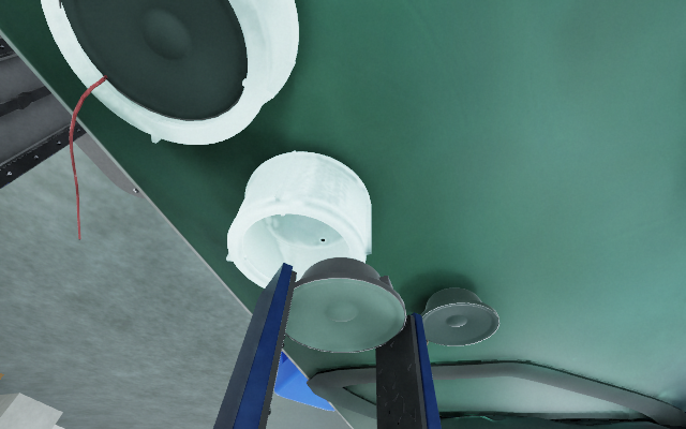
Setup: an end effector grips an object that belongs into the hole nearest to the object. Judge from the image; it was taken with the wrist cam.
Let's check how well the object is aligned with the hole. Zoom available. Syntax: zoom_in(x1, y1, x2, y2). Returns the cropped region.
zoom_in(160, 109, 480, 429)
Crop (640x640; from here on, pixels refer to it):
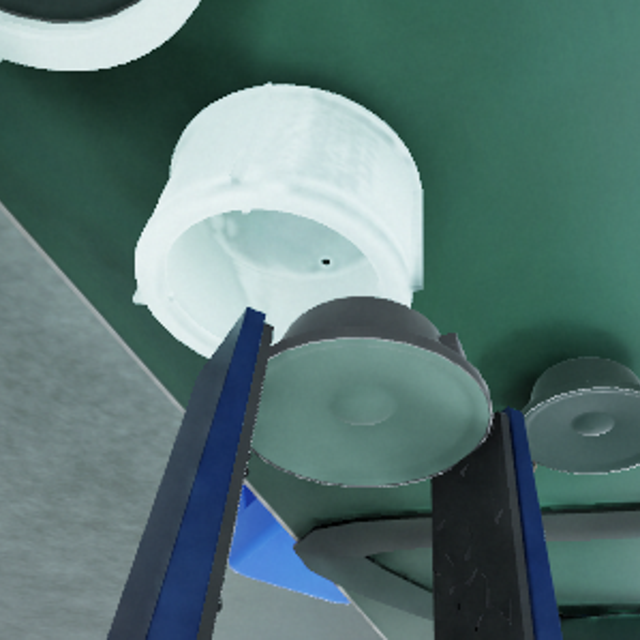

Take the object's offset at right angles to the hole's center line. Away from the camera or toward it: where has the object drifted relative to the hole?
Away from it

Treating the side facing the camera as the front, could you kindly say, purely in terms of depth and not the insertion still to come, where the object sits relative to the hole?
Behind it

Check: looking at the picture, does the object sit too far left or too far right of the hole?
Too far right

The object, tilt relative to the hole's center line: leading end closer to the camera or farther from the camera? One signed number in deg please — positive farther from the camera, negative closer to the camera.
1.1

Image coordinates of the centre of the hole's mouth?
[272, 295]

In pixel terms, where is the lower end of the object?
[363, 343]

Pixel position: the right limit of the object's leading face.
[437, 352]

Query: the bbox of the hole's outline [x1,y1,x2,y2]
[163, 211, 381, 363]

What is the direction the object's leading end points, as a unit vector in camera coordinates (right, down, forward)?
[0.02, -0.63, 0.78]

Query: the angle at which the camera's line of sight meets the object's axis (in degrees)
50.7°

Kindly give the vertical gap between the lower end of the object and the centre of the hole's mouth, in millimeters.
7.8 mm

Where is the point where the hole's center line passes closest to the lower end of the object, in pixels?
[266, 322]

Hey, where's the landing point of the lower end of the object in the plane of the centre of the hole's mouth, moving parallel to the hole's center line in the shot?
[365, 316]

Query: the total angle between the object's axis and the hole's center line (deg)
2.6°
